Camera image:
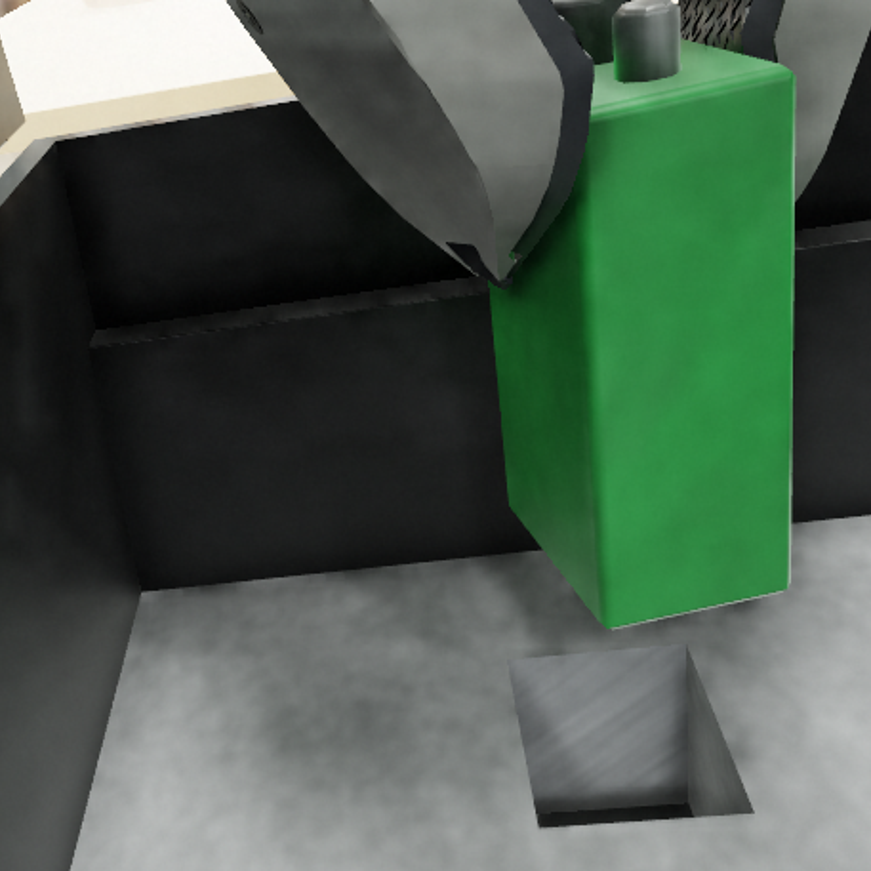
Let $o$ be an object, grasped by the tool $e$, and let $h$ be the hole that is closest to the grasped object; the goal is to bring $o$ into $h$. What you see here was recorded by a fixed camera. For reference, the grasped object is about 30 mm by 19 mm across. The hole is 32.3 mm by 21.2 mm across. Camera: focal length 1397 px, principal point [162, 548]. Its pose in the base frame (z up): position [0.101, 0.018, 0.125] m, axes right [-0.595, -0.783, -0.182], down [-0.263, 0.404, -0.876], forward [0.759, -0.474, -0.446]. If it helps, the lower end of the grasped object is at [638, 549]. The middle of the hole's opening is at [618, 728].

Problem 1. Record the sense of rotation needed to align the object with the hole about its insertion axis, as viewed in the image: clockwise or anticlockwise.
clockwise

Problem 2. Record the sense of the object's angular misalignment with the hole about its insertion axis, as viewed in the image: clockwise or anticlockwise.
anticlockwise

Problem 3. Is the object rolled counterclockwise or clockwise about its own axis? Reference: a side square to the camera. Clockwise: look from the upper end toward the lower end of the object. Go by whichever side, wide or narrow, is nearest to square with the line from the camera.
Counterclockwise

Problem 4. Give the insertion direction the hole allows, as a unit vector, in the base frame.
[0.00, 0.00, -1.00]

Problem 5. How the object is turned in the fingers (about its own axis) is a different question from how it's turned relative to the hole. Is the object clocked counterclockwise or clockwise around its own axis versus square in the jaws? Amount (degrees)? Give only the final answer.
1.5 deg counterclockwise

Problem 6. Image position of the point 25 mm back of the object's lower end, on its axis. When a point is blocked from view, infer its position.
[628, 327]

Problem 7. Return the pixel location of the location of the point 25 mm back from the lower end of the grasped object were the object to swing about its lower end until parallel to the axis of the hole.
[630, 326]

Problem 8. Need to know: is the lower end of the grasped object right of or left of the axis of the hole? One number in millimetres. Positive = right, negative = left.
+2.8

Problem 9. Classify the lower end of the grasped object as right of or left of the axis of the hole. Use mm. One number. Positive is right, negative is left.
+2.8

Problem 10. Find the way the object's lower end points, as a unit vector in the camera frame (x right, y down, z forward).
[0.19, 0.87, 0.45]

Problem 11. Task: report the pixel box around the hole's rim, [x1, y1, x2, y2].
[505, 642, 756, 829]

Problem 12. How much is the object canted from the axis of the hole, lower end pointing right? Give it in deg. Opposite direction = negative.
+0.6

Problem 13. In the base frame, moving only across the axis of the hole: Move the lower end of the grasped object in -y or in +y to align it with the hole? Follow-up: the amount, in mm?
4.6 mm +y

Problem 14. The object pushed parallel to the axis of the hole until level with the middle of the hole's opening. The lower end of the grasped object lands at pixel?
[644, 710]

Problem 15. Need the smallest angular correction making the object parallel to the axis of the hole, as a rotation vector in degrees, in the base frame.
[1, 0, 0]

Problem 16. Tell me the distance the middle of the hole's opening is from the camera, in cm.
16.5 cm

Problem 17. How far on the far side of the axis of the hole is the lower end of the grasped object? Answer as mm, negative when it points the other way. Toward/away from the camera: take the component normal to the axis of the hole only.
+3.6

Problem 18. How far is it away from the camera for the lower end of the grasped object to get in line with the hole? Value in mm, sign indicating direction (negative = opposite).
-3.6
